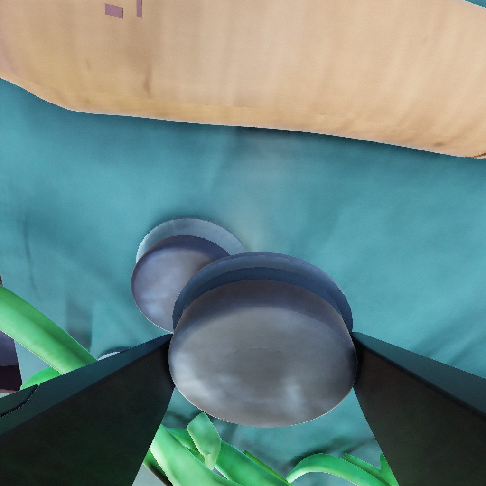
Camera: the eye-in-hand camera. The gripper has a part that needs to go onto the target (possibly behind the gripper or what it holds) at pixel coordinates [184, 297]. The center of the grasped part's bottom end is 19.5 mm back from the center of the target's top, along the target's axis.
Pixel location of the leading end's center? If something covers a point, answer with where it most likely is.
[260, 325]

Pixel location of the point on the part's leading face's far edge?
[242, 377]

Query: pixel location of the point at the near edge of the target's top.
[190, 250]

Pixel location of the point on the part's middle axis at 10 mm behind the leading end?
[260, 351]

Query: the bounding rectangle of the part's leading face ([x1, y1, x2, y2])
[175, 250, 349, 379]

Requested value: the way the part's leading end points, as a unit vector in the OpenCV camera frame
[0.07, -0.46, 0.89]

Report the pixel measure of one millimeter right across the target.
2.4

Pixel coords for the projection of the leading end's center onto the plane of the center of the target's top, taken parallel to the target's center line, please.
[259, 289]

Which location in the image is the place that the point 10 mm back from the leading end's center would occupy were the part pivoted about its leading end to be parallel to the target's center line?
[260, 351]

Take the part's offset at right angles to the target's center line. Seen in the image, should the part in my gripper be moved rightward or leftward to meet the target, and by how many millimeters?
Leftward, 29.1 mm

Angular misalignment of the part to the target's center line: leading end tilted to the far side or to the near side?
Near side

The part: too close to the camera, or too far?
Too close
